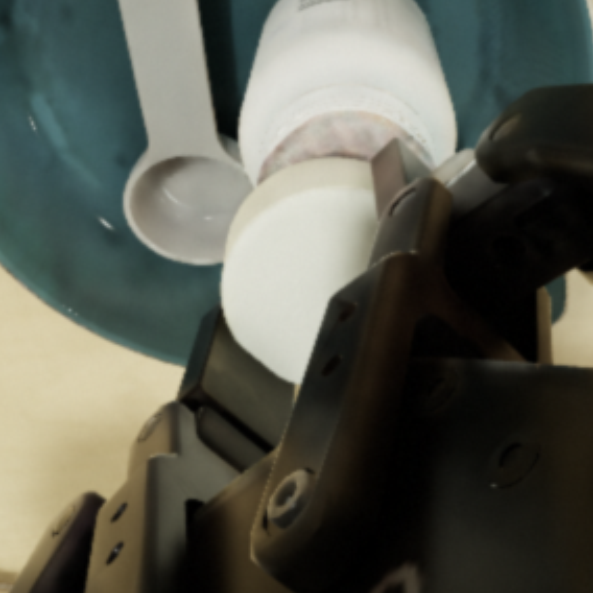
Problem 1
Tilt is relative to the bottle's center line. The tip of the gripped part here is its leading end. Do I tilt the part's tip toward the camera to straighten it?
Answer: Yes.
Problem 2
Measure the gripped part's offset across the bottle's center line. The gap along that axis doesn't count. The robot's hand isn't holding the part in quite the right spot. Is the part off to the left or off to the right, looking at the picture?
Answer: It's off to the left.
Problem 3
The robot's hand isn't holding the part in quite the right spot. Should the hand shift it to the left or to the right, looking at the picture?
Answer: It should shift it to the right.
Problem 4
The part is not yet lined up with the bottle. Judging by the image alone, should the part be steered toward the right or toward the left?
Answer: Toward the right
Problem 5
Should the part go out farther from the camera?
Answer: No
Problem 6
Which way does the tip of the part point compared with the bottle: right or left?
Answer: Left
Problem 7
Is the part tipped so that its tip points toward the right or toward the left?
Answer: Its tip points toward the left.
